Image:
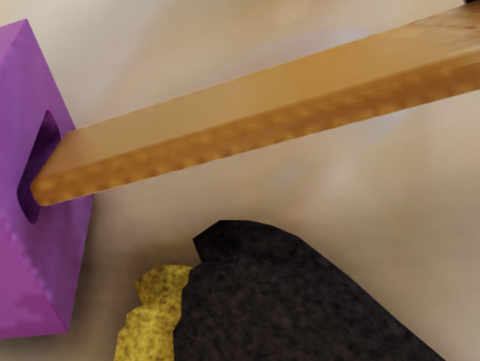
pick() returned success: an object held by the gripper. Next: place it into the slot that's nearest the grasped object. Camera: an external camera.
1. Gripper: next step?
Swing the object's back end 4.3° down in the image, pivoting on its leading end. Roll it 13.9° counterclockwise, as seen from its back end. Move the object 2.4 mm up in the image and 1.7 mm closer to the camera. Then guide it straight in.
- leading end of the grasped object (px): (50, 167)
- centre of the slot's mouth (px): (41, 162)
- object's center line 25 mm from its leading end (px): (120, 146)
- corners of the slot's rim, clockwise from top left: (47, 105), (62, 136), (33, 231), (14, 196)
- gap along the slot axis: 2.2 mm
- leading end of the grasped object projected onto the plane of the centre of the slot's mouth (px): (44, 168)
